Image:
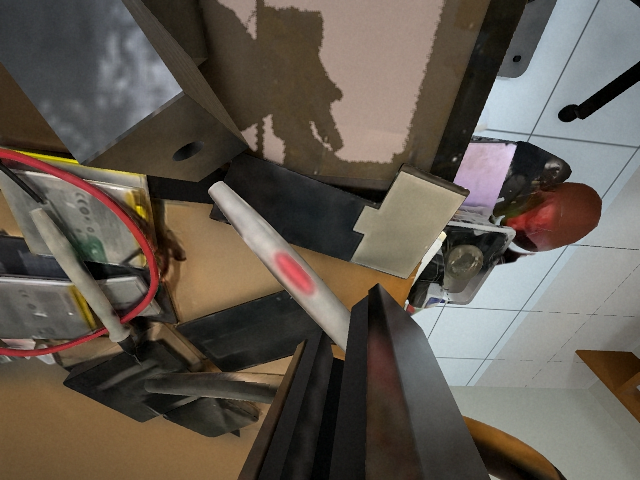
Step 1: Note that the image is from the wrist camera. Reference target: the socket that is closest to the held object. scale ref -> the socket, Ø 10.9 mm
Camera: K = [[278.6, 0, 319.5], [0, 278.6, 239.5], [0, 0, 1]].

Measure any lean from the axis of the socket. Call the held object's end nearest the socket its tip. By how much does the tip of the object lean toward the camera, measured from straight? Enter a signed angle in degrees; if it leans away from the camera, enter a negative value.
-9°
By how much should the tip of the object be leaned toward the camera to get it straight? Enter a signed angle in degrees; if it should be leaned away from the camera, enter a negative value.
9°
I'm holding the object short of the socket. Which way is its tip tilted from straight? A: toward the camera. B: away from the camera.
B
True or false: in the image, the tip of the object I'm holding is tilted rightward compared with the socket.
False
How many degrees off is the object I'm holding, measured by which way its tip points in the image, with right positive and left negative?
-7°
